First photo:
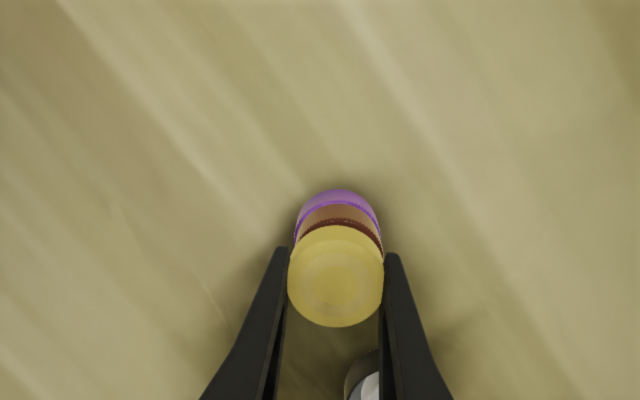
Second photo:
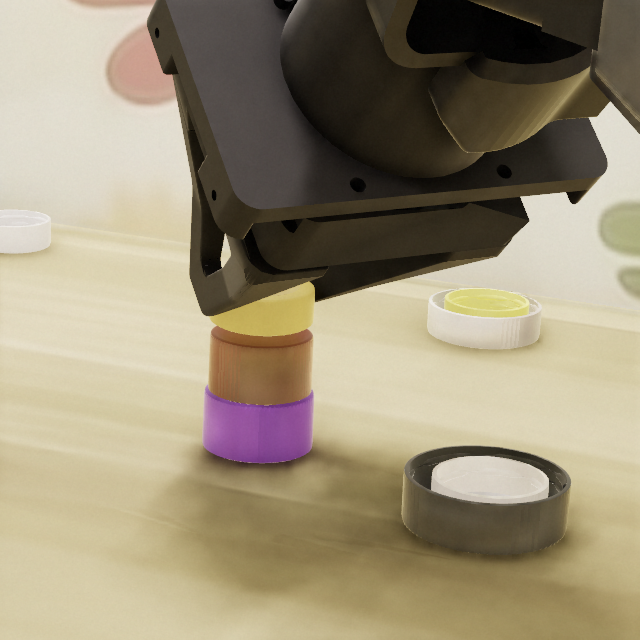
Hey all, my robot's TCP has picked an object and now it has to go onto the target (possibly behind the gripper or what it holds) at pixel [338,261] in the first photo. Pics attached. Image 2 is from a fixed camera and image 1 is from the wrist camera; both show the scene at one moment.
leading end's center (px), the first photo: (336, 268)
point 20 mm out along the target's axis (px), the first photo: (339, 290)
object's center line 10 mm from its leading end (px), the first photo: (335, 285)
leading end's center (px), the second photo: (261, 318)
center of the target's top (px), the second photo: (262, 332)
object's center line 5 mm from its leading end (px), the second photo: (262, 301)
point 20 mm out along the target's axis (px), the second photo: (264, 263)
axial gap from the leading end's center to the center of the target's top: 4 mm
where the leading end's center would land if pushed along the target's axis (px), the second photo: (260, 332)
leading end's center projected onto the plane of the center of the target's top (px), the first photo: (336, 263)

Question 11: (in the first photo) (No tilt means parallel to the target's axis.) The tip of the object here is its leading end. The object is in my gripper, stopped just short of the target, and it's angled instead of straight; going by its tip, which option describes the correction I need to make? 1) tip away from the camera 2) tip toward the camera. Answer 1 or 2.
1

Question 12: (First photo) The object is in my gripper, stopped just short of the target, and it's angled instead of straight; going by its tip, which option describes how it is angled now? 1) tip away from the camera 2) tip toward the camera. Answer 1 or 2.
2

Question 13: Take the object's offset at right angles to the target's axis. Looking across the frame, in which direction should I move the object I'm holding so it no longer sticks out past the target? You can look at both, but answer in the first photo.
To the right.

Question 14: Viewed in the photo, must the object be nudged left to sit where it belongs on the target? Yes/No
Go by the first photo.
No
